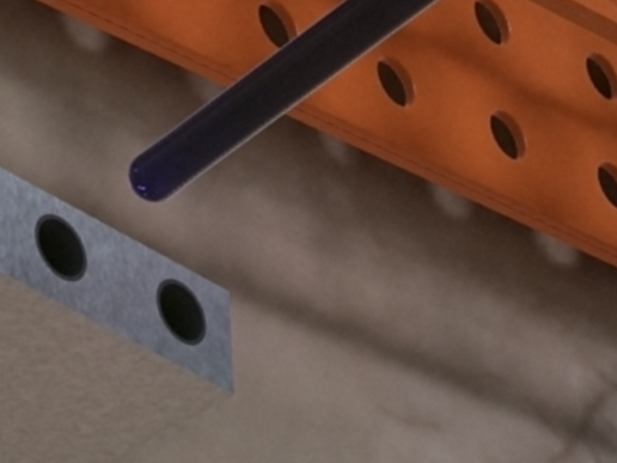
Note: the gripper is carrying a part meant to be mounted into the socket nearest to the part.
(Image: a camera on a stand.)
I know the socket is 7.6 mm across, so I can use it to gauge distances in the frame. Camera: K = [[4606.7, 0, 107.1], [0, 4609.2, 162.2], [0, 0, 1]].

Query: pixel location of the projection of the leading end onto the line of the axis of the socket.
(139, 203)
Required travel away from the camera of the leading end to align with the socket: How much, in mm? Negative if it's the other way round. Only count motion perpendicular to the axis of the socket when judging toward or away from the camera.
-1.5
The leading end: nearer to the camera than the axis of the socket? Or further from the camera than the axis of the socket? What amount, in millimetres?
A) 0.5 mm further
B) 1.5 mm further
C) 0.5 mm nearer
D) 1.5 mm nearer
B
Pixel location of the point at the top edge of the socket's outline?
(45, 219)
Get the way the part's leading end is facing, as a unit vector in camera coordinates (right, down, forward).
[-0.61, 0.46, 0.65]
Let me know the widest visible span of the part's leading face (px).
47
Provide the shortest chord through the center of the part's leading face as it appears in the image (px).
30
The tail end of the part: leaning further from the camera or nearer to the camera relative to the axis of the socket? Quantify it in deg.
6 degrees nearer
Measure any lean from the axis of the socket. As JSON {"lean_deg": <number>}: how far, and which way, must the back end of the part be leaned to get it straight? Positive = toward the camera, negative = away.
{"lean_deg": -6}
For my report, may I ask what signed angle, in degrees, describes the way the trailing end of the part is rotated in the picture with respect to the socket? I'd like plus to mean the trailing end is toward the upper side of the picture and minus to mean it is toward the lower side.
+5°
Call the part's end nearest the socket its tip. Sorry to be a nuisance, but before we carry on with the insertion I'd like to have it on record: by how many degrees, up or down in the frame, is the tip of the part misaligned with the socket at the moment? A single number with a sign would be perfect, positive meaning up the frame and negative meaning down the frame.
-5°
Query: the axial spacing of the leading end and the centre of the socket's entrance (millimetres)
13.1
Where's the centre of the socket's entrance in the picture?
(60, 247)
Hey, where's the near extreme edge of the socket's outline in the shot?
(44, 257)
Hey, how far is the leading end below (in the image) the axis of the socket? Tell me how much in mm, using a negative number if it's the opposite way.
-1.7
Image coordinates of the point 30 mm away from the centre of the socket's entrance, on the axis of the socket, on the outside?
(244, 144)
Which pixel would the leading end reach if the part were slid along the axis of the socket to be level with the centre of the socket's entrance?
(60, 232)
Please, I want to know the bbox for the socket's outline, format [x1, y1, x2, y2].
[38, 218, 83, 276]
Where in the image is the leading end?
(138, 187)
